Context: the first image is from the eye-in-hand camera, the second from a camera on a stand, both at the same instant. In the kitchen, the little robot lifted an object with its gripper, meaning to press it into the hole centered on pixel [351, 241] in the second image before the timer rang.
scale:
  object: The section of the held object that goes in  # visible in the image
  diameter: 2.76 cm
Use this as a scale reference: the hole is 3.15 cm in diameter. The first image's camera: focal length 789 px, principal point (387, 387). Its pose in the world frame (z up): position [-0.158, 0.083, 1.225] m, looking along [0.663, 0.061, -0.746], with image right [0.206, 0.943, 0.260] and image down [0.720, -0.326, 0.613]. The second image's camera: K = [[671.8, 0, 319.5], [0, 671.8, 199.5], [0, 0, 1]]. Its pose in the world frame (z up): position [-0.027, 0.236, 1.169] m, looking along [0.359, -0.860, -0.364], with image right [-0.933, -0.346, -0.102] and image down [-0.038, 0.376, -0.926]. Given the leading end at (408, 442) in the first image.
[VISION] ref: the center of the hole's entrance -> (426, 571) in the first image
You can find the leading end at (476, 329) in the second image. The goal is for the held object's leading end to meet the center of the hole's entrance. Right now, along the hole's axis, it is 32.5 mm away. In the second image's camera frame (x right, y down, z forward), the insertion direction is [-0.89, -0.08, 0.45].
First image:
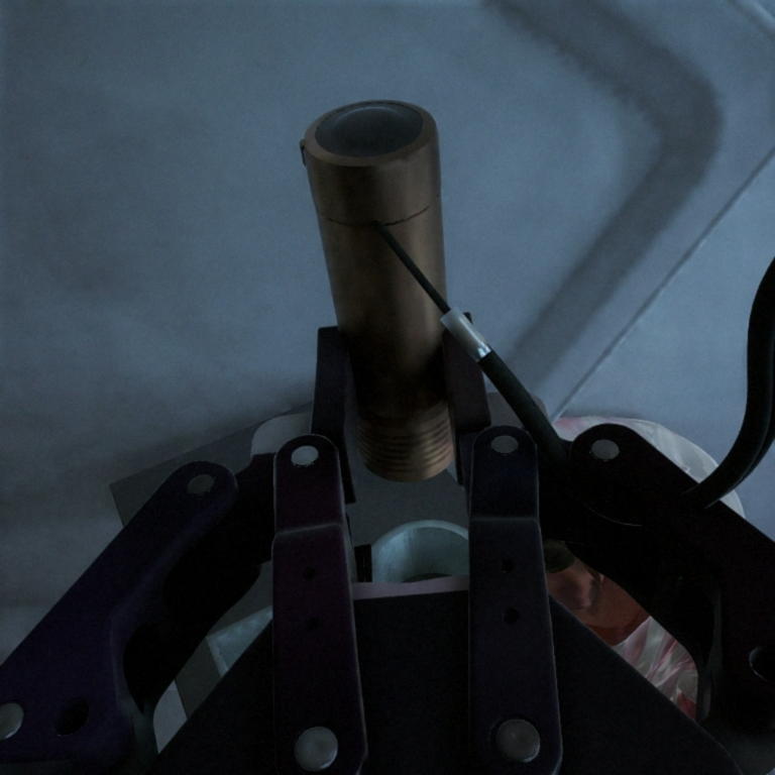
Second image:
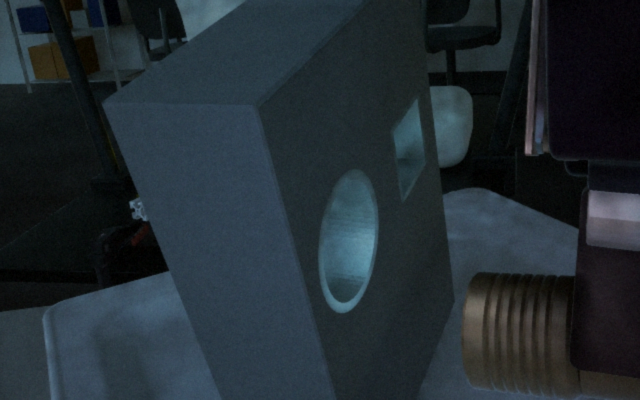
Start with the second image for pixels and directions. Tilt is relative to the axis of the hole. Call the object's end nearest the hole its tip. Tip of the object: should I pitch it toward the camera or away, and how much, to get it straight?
Toward, 2°
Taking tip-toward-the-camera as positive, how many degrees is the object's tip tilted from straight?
-2 degrees
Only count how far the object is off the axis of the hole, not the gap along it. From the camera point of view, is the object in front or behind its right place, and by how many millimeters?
Behind, 6.9 mm
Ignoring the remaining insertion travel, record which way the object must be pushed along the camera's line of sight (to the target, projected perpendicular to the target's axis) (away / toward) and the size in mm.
Toward, 6.9 mm
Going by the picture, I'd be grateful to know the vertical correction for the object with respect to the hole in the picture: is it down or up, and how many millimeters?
Up, 17.3 mm
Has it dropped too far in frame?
Yes
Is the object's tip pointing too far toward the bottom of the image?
Yes
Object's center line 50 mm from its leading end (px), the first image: (390, 299)
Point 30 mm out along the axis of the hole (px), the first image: (418, 501)
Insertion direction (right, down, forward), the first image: [0.10, 0.75, 0.65]
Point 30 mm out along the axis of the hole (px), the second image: (467, 254)
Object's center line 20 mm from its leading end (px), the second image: (564, 336)
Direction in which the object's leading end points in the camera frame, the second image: [-0.89, 0.01, 0.46]
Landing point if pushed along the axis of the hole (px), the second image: (352, 309)
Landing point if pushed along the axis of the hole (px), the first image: (417, 520)
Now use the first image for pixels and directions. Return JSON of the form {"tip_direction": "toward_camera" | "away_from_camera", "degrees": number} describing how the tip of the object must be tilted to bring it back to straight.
{"tip_direction": "toward_camera", "degrees": 5}
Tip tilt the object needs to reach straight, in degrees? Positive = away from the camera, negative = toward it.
-5°
